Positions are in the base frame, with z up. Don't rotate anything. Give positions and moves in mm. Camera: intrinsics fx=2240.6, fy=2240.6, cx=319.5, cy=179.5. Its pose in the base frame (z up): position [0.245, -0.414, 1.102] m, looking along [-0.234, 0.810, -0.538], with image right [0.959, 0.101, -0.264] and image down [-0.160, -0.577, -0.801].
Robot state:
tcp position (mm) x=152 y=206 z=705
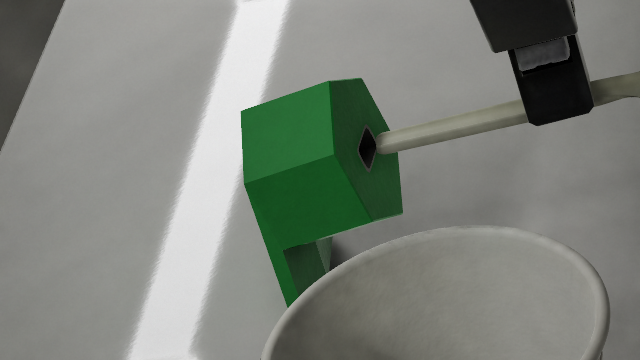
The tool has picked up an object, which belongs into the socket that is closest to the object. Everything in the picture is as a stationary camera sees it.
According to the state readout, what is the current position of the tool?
x=152 y=206 z=705

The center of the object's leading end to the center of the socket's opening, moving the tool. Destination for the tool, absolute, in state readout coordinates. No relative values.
x=148 y=208 z=703
